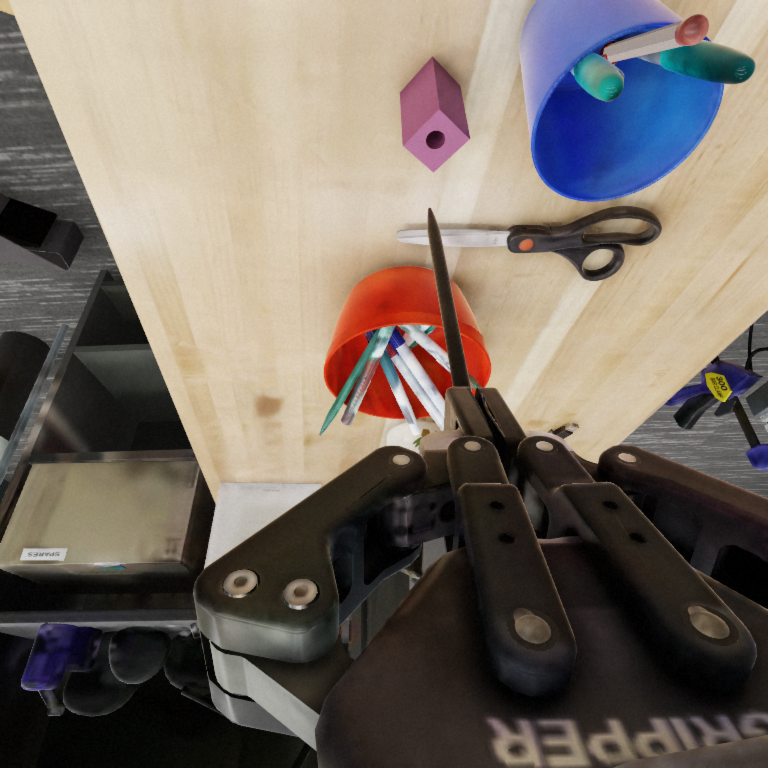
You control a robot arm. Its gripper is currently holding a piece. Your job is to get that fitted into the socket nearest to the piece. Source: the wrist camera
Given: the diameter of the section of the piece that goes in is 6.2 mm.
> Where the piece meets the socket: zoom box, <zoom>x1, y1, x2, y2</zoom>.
<zoom>360, 110, 510, 260</zoom>
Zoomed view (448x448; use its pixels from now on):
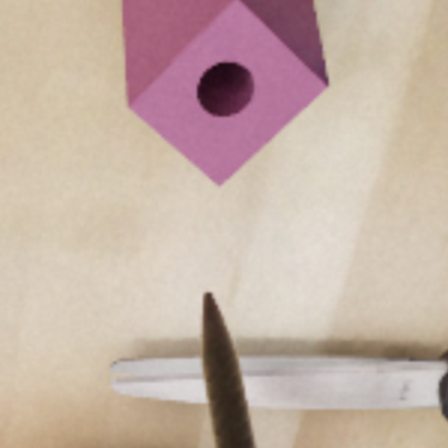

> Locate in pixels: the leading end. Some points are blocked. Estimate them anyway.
(208, 295)

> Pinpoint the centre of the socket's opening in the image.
(225, 89)

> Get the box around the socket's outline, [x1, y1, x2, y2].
[197, 61, 254, 116]

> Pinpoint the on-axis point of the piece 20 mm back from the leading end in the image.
(219, 359)

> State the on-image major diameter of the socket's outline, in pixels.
59

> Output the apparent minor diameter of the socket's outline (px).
53

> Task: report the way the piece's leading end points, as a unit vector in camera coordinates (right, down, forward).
[-0.03, -0.75, 0.66]

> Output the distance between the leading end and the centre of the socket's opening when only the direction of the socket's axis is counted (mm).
43

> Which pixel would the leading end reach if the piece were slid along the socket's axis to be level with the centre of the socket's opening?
(194, 150)

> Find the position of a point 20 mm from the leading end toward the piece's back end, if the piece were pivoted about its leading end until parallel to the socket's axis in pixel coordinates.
(215, 372)

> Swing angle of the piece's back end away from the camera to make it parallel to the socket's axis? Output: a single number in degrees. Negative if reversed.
7

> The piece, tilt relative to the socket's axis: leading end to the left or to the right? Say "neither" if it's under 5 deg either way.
neither

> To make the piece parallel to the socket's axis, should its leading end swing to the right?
yes

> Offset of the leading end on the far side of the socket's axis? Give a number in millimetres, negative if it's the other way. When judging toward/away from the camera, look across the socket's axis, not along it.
11
